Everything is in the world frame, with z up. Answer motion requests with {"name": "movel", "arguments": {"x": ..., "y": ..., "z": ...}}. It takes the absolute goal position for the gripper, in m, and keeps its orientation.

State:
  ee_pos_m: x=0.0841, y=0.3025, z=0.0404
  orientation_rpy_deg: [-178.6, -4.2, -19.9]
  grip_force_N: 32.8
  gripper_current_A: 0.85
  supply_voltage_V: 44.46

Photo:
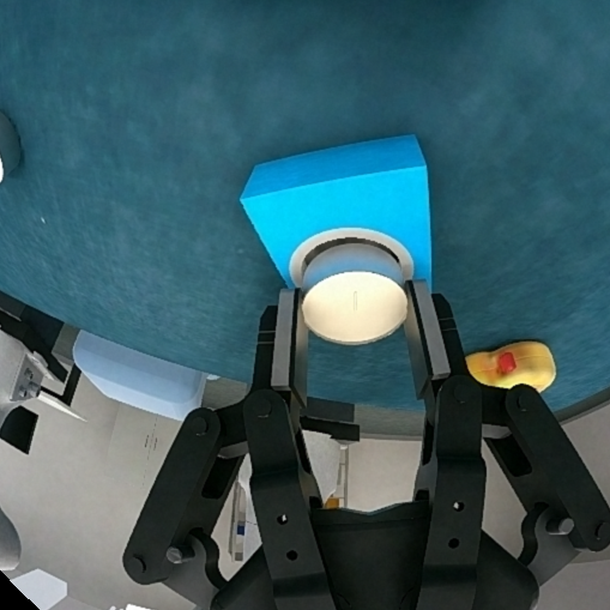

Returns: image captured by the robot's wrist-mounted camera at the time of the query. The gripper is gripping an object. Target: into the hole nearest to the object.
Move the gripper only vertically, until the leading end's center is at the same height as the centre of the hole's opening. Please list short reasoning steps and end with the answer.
Now at x=0.0841, y=0.3025, z=0.0404
Move by x=0.0000, y=0.0000, z=-0.0042
x: 0.0841 + 0.0000 = 0.0841
y: 0.3025 + 0.0000 = 0.3025
z: 0.0404 - 0.0042 = 0.0362
Answer: {"name": "movel", "arguments": {"x": 0.0841, "y": 0.3025, "z": 0.0362}}
